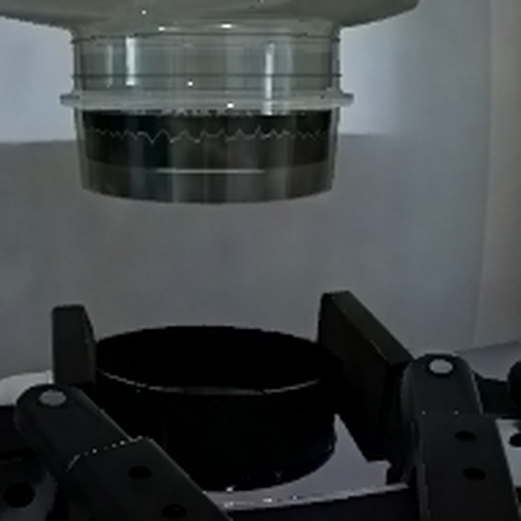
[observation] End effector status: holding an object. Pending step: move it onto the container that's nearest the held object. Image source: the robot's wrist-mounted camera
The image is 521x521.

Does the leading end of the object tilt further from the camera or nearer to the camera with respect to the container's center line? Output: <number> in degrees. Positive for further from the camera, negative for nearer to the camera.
6

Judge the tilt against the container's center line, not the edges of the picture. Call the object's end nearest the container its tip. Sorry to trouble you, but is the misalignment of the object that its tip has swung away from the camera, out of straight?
Yes

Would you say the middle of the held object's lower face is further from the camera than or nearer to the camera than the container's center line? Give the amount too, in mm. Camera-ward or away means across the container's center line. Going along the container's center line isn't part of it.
Unclear from this view: probably between 8.0 mm nearer and 8.0 mm further. I'd look again from closer, or from another side.
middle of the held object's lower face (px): (212, 354)
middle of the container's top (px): (206, 182)
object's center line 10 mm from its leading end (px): (210, 399)
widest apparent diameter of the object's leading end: 262 px
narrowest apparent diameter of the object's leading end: 70 px
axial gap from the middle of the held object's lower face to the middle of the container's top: 36.7 mm
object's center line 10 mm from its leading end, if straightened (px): (210, 398)
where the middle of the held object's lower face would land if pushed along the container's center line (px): (217, 179)
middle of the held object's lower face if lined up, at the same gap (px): (202, 362)
